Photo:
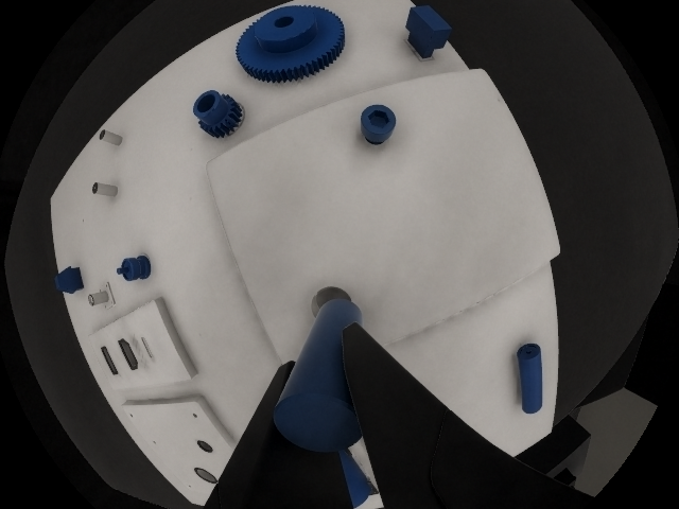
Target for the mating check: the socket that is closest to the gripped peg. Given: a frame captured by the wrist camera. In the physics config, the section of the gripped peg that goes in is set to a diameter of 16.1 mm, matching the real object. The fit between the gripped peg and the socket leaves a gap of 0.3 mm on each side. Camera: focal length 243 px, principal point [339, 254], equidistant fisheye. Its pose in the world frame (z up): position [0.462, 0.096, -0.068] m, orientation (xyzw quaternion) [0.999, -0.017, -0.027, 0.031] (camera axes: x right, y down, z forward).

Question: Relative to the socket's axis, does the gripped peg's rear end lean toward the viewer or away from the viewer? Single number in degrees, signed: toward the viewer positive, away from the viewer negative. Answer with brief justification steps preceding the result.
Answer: If it were straight, the gripped peg would be seen about 19° from end-on
It's seen about 23° from end-on
Its rear end leans 23 - 19 = 4° away from the viewer, so its leading end points toward the viewer
=> -4
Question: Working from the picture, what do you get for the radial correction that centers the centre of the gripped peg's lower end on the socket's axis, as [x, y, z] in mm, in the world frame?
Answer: [-4.0, 0.7, 0.0]
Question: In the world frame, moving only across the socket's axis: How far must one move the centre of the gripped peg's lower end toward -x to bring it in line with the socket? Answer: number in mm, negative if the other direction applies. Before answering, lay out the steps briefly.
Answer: Move to the right ≈ -4.1 mm, along [0.97, -0.25, 0.00]
Move away from the viewer ≈ 0.3 mm, along [-0.25, -0.97, 0.00]
x: -4.1 × 0.97 + 0.3 × -0.25 = -4.1 mm
=> +4.1
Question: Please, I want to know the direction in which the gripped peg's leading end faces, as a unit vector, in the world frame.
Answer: [0.03, 0.07, -1.00]
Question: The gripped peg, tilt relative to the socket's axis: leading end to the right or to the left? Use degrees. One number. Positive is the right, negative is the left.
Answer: +1
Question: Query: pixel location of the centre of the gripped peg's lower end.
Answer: [340, 319]
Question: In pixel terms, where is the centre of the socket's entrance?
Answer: [331, 307]
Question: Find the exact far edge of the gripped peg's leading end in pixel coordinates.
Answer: [335, 339]
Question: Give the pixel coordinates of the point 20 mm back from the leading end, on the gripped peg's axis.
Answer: [334, 347]
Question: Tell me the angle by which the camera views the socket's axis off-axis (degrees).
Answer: 17
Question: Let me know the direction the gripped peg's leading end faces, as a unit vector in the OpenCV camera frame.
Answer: [0.08, -0.13, 0.99]
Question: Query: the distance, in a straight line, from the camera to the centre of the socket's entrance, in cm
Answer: 9.9 cm
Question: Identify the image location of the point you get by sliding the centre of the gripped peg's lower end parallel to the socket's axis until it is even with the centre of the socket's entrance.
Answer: [341, 308]
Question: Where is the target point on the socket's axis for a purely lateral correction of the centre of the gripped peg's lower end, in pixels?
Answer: [328, 317]
